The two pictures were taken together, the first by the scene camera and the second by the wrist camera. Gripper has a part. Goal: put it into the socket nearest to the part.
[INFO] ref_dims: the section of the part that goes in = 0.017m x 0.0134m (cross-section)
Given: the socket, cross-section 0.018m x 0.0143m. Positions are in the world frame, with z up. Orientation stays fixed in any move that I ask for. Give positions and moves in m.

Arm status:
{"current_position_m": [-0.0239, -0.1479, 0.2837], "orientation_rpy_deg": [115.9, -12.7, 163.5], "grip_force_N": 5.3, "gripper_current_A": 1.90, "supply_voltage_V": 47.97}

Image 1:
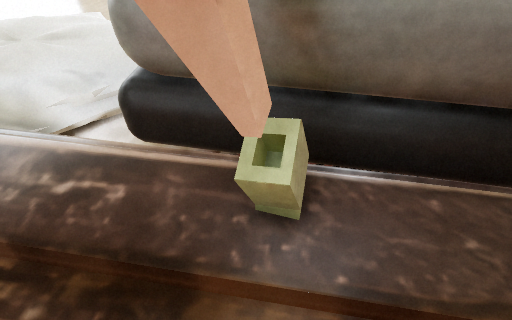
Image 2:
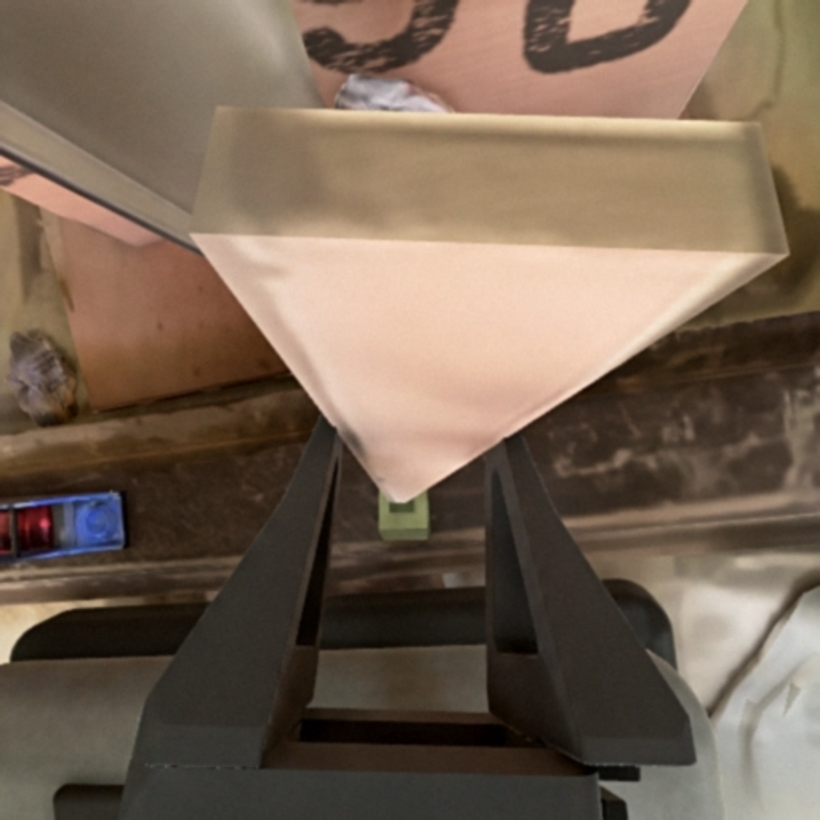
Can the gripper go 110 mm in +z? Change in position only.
[0.0000, 0.0000, 0.1100]
